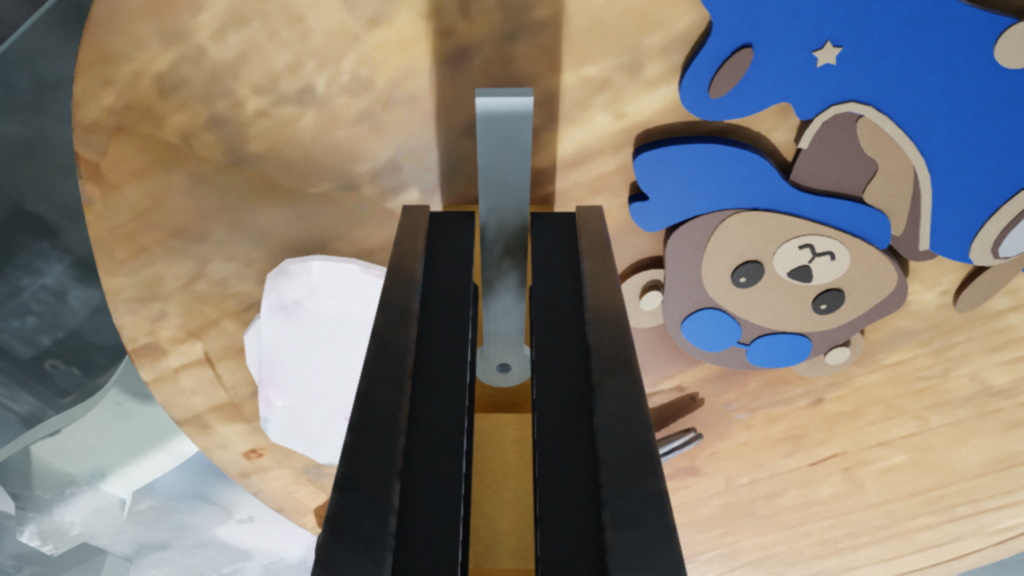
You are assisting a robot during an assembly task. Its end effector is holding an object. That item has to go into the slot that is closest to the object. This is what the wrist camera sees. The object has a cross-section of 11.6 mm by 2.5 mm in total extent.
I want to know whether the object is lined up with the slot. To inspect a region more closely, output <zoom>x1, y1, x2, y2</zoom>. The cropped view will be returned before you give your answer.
<zoom>330, 160, 640, 470</zoom>
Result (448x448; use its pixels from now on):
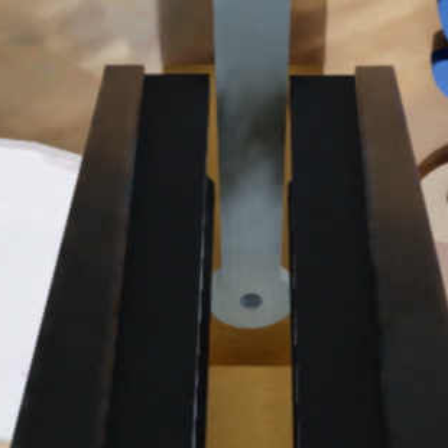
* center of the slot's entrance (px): [248, 344]
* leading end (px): [250, 321]
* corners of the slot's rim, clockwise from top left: [190, 322], [307, 323], [309, 366], [187, 366]
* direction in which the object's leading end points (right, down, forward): [-0.01, 0.71, 0.70]
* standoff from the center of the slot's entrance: 7.3 mm
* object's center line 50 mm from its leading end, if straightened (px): [252, 24]
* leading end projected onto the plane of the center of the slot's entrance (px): [250, 355]
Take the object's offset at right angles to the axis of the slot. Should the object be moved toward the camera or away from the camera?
away from the camera
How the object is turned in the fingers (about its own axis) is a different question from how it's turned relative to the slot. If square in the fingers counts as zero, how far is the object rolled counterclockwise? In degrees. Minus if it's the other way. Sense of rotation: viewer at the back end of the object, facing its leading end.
2
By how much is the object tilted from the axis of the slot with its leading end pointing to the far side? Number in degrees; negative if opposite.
1
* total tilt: 1°
